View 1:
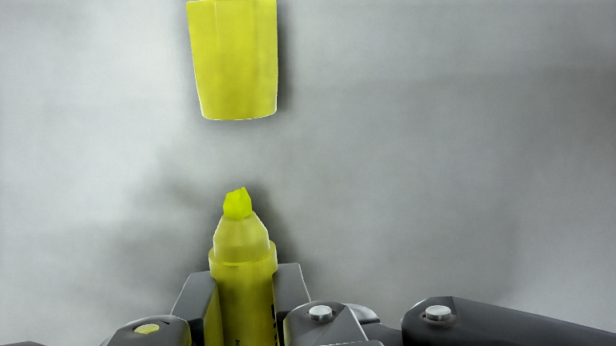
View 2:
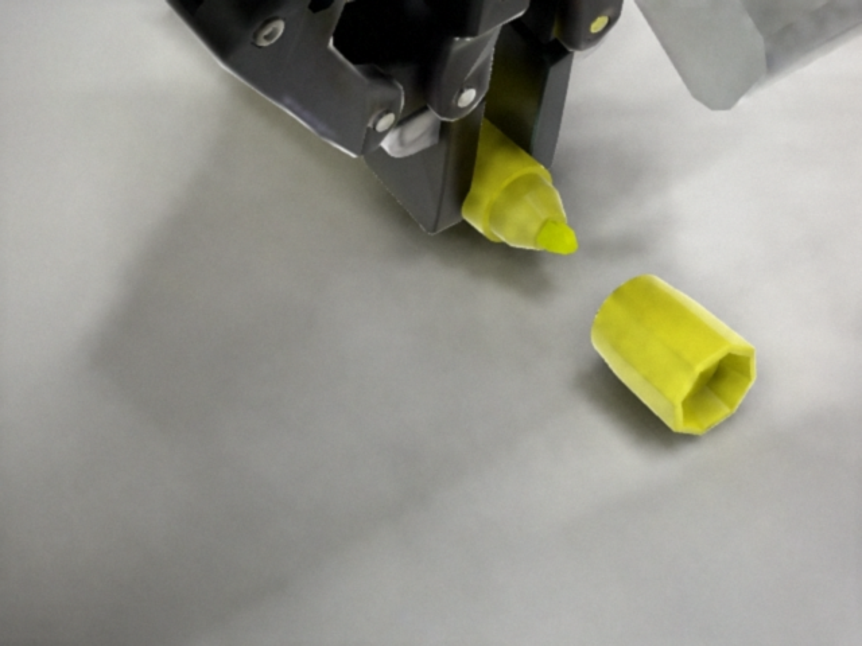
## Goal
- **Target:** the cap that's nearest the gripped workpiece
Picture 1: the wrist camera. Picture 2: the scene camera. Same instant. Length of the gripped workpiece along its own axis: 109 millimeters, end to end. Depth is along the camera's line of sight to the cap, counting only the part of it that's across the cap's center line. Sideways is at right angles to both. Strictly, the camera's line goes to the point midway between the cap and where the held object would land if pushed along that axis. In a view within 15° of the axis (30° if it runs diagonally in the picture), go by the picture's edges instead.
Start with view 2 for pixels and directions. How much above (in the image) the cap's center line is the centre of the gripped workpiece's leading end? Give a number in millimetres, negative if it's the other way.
1.8

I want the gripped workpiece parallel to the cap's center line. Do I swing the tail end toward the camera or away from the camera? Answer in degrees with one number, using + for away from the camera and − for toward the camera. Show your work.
Leading end at [574, 253]
20 mm back along its center line: [501, 191]
If it were straight, that would be at [503, 191]
The difference has a component of 1.9 px toward the camera
At about 3.28 px/mm, that's 1.9 / 3.28 = 0.6 mm
Its tail end leans asin(0.6 / 20) = 2° that way, so its leading end points away from the camera
Answer: 2

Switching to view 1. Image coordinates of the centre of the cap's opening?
[239, 113]

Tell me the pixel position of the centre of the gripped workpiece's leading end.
[236, 186]

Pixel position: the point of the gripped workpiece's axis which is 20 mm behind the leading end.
[245, 266]

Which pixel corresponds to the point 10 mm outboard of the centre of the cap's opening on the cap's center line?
[243, 157]

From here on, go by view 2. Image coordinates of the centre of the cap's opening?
[626, 313]

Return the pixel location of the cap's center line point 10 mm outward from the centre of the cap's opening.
[589, 280]

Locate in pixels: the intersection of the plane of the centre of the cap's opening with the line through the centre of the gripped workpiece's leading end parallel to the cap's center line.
[635, 306]

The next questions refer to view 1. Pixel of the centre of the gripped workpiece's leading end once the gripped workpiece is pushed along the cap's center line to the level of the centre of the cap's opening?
[230, 114]

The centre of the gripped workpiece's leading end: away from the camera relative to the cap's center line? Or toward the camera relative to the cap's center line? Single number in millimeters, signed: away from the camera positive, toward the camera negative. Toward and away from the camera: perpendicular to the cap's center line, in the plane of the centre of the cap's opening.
-0.2

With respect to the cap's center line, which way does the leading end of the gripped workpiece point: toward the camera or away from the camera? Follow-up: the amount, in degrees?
1° away
